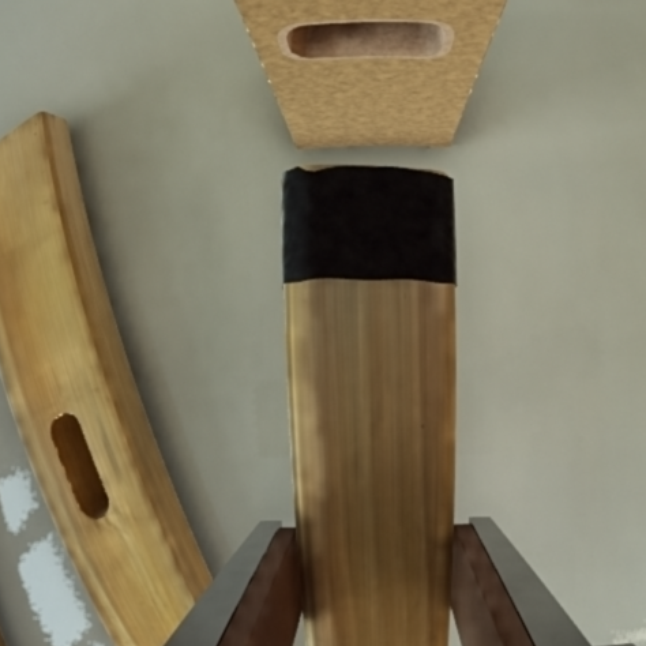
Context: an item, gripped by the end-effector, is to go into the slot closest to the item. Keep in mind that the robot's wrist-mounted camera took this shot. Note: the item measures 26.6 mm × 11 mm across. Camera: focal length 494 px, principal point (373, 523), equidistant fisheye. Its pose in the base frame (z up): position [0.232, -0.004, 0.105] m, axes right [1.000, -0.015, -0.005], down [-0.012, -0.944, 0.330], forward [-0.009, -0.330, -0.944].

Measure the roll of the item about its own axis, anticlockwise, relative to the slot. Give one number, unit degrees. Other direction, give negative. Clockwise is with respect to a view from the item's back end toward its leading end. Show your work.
Across its leading end, its midline runs from (281, 173) to (449, 179)
Matched to the slot, that would run from (283, 178) to (452, 174)
So it's rolled about 10° clockwise
Answer: -10

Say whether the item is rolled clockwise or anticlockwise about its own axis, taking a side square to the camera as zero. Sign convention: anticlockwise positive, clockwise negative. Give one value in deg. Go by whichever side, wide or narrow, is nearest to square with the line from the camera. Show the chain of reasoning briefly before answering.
Across its leading end, its midline runs from (281, 173) to (449, 179)
Square to the camera, that would run from (282, 178) to (452, 174)
So it's rolled about 10° clockwise
Answer: -10

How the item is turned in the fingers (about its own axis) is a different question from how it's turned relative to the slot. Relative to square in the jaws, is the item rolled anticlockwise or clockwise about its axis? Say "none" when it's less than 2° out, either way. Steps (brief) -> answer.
Across its leading end, its midline runs from (281, 173) to (449, 179)
Square in the fingers, that would run from (283, 178) to (452, 174)
So it's rolled about 10° clockwise
Answer: Clockwise

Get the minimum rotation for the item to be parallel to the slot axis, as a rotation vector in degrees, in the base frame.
[1, 0, 0]

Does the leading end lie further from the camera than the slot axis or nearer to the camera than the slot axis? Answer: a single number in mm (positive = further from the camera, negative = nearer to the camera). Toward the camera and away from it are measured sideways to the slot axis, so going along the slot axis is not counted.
-4.2

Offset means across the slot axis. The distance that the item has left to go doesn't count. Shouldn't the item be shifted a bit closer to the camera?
No

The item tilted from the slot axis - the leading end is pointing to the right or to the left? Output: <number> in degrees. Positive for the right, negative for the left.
0

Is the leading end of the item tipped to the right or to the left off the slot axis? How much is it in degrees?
0°

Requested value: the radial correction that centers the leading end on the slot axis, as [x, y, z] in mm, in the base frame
[0.0, 0.0, -4.2]

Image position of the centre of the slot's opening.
(366, 39)

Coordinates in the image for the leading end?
(367, 173)

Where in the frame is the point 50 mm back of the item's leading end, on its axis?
(374, 481)

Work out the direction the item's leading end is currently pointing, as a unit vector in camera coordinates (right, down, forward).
[-0.02, -0.95, -0.31]

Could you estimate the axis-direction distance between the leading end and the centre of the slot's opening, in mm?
30.8 mm

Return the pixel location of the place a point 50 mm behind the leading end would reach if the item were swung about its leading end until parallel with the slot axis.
(372, 479)

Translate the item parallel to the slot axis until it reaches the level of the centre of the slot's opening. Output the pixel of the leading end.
(365, 27)

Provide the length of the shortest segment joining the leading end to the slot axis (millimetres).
4.2 mm
